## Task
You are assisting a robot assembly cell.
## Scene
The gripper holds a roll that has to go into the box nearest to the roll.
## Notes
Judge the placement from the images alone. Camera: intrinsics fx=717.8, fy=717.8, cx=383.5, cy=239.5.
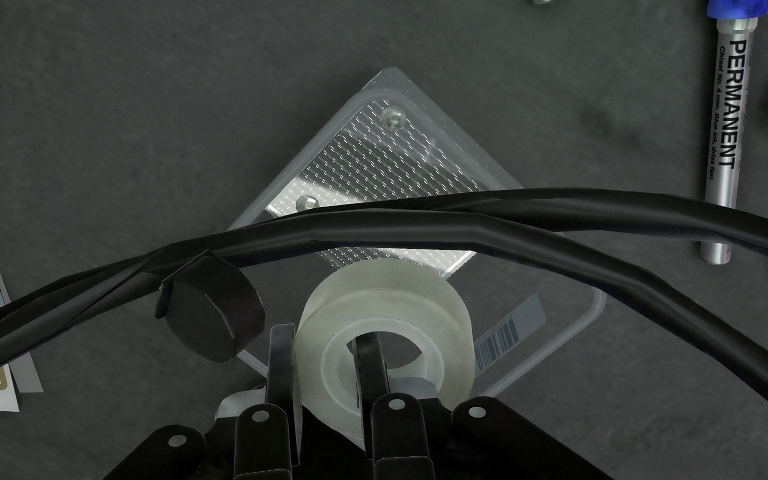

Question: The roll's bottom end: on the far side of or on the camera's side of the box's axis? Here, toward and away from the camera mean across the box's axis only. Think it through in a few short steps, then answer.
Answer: Leading end at (381, 334), box at (387, 300)
Gap along the axis ≈ 5.0 mm
Pushed straight in, it lands at (382, 325)
Its miss has a component of 25.8 px away from the camera
Scale that way ≈ 2.73 px/mm
Offset = 25.8 / 2.73 = 9.5 mm
Answer: Far side

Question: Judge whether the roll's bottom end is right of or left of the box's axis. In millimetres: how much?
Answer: Left, 0.9 mm
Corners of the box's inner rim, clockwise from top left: (379, 86), (607, 299), (394, 464), (175, 301)
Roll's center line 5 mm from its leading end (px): (380, 343)
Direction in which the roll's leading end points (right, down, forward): [0.05, -0.42, 0.91]
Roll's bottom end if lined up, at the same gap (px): (386, 308)
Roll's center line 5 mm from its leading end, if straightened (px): (380, 344)
